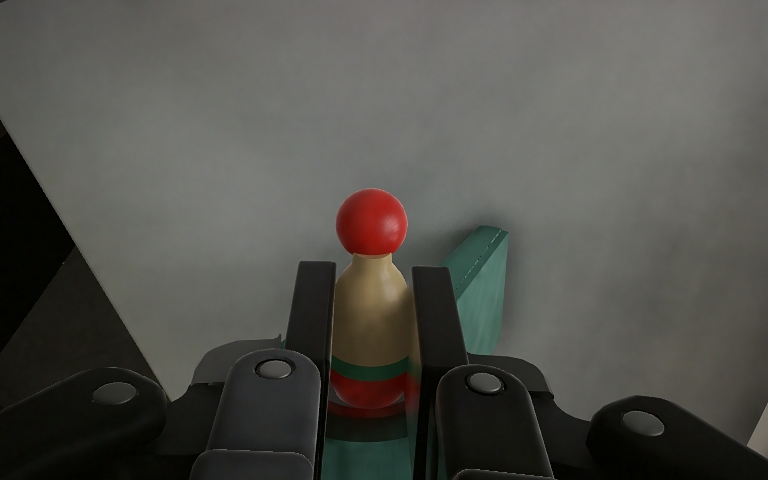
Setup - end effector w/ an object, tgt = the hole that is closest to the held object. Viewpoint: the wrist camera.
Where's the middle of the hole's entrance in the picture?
(367, 370)
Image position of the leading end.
(369, 389)
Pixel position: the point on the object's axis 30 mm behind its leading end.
(372, 244)
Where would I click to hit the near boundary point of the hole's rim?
(368, 408)
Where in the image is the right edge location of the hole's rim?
(426, 369)
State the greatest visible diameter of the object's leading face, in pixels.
72 px
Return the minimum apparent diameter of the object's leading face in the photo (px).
45 px
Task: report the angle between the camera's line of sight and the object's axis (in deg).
52°
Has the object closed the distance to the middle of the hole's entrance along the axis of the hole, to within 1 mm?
yes
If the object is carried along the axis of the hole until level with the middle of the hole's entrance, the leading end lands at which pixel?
(369, 391)
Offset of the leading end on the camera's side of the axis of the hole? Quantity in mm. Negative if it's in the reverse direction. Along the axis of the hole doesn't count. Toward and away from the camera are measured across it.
6.1
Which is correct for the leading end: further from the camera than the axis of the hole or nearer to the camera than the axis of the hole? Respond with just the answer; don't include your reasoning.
nearer
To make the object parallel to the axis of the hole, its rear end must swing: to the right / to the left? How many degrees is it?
left, 1°
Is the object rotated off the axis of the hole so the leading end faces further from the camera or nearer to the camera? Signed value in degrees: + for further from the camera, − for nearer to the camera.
0
